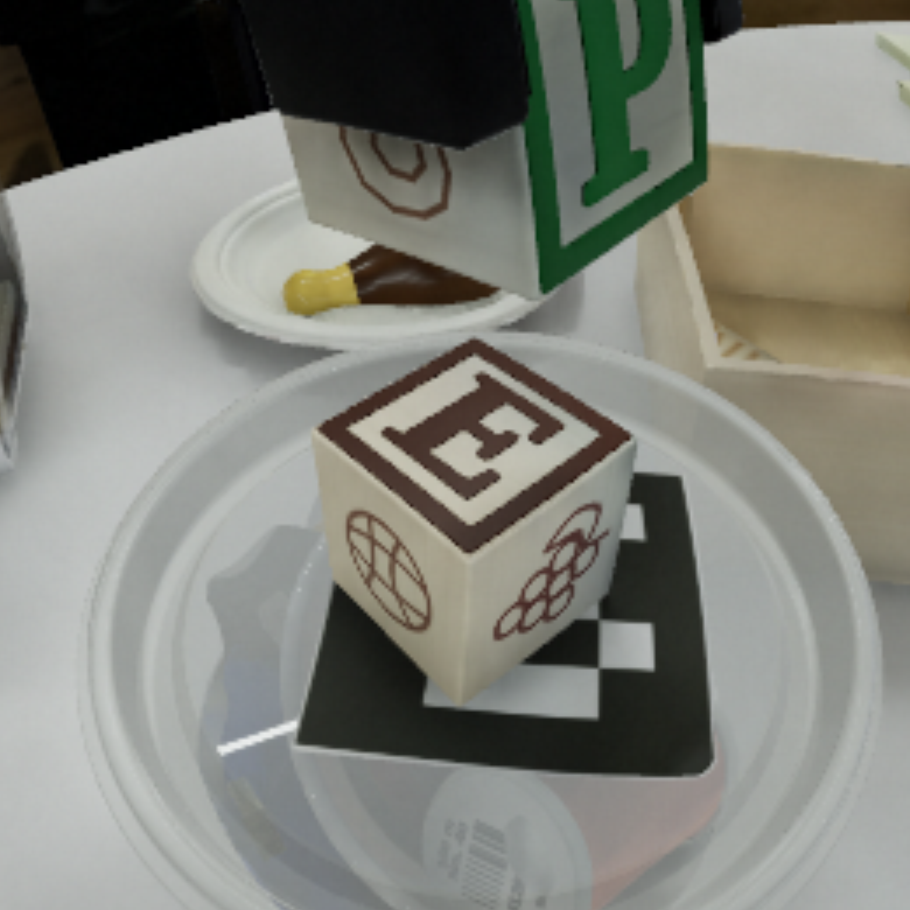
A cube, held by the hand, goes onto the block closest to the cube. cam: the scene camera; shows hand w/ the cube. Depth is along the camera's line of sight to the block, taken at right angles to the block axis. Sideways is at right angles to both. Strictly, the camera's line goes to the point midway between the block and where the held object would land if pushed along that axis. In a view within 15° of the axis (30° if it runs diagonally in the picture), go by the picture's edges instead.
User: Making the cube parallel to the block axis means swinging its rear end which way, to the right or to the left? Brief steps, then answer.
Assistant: Lower end at (510, 198)
10 mm back along its center line: (496, 100)
If it were straight, that would be at (504, 101)
The difference has a component of 7.6 px to the left
At about 10.67 px/mm, that's 7.6 / 10.67 = 0.7 mm
Its rear end leans asin(0.7 / 10) = 4° that way, so its lower end points to the right
So: right

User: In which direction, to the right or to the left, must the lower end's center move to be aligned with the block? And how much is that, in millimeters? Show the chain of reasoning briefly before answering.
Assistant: Lower end at (510, 198), block at (474, 429)
Gap along the axis ≈ 31.2 mm
Pushed straight on, it lands at (510, 442)
Its miss has a component of 37.0 px to the right
Scale that way ≈ 8.18 px/mm
Offset = 37.0 / 8.18 = 4.5 mm
So: left, 4.5 mm

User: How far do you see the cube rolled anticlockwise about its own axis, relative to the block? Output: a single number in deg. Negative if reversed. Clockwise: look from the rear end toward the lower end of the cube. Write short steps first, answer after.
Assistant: Across its lower end, its midline runs from (405, 170) to (638, 238)
Matched to the block, that would run from (410, 167) to (633, 241)
So it's rolled about 3° anticlockwise
So: +3

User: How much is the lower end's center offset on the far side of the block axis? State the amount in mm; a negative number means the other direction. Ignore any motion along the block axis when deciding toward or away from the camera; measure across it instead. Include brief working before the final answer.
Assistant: Lower end at (510, 198), block at (474, 429)
Gap along the axis ≈ 31.2 mm
Pushed straight on, it lands at (510, 442)
Its miss has a component of 11.8 px nearer to the camera
Scale that way ≈ 5.5 px/mm
Offset = 11.8 / 5.5 = 2.1 mm
So: -2.1

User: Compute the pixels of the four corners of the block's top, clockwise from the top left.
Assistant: (305, 426), (474, 331), (643, 434), (468, 562)

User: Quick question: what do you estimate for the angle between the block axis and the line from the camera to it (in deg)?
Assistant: 50°
